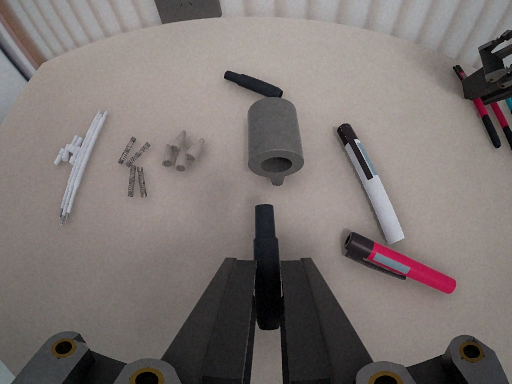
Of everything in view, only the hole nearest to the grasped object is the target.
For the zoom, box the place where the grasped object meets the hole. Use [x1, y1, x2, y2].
[140, 90, 360, 310]
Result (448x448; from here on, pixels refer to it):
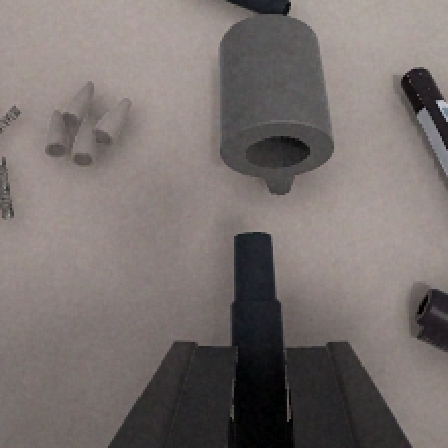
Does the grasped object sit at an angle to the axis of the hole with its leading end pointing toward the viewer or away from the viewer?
Toward
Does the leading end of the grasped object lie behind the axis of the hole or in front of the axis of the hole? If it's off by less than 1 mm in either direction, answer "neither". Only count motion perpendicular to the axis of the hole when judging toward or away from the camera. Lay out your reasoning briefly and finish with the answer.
Leading end at (252,237), hole at (277,153)
Gap along the axis ≈ 24.5 mm
Pushed straight in, it lands at (248,135)
Its miss has a component of 19.8 px toward the viewer
Scale that way ≈ 2.1 px/mm
Offset = 19.8 / 2.1 = 9.4 mm
Answer: In front
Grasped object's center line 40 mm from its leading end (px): (261,434)
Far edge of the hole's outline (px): (277,168)
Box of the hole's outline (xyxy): [244, 136, 310, 168]
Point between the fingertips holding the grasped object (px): (261,401)
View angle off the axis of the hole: 61 degrees
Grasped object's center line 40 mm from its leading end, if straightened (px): (259,435)
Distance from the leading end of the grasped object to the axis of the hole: 11.6 mm
